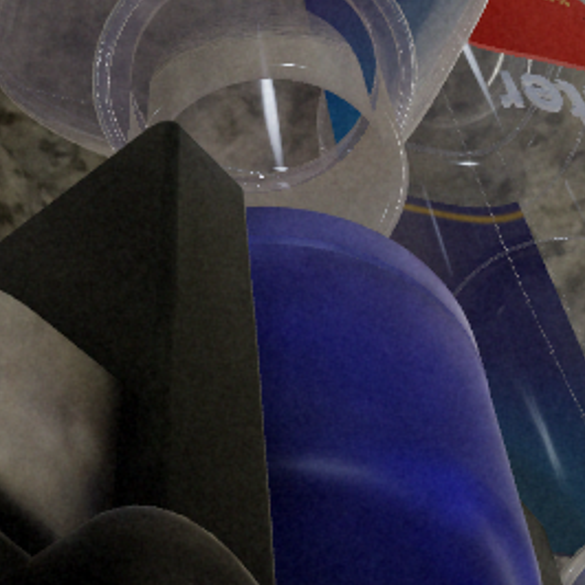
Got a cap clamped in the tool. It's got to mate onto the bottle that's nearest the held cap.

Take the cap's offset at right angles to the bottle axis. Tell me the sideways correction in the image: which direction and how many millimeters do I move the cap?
Right, 2.2 mm
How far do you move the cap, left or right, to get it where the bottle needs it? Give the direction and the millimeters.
2.2 mm right
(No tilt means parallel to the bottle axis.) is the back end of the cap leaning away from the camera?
no
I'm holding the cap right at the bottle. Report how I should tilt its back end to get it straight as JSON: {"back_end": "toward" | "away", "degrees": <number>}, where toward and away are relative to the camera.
{"back_end": "away", "degrees": 3.8}
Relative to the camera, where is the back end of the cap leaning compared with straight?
Toward the camera
